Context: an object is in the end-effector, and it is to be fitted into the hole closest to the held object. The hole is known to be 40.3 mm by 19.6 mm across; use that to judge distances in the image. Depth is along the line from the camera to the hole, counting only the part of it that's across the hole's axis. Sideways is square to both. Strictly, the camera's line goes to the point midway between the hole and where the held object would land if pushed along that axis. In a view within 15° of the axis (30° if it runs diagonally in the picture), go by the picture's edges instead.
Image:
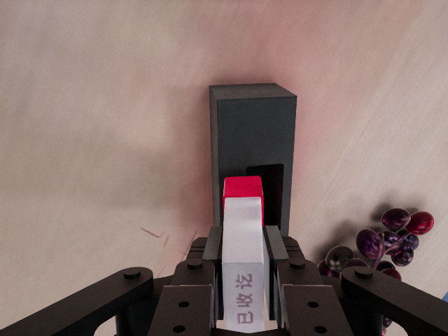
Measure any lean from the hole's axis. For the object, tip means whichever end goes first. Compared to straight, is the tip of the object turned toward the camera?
No
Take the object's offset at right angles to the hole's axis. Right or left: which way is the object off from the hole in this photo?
It's off to the left.
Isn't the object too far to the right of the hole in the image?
No
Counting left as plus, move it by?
-11.9 mm
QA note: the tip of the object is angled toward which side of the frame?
Right
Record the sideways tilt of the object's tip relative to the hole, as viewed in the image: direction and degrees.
Right, 9°
